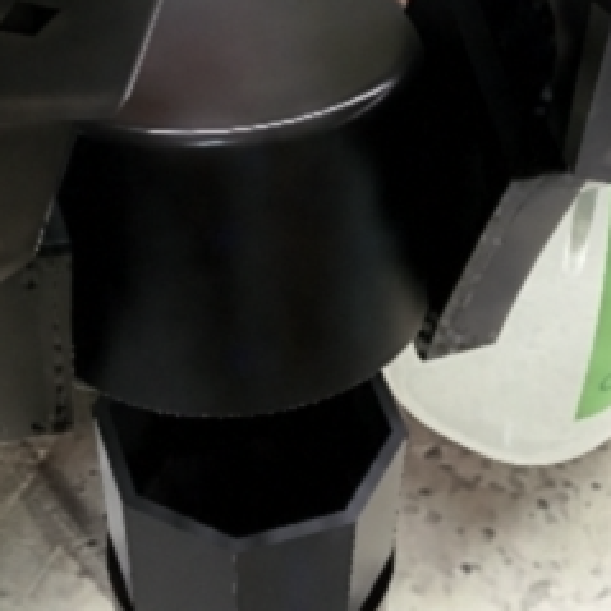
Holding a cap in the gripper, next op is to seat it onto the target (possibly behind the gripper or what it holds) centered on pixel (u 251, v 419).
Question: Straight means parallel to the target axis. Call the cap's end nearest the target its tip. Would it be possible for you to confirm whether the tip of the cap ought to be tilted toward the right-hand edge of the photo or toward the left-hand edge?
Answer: It ought to be tilted toward the left-hand edge.
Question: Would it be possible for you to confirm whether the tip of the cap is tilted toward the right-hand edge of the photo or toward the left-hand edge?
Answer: It is tilted toward the right-hand edge.
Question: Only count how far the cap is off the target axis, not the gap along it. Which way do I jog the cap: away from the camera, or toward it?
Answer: toward
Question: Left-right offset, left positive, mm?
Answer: 1.0 mm
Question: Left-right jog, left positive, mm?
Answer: -1.0 mm
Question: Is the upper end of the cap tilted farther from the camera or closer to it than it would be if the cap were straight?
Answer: farther
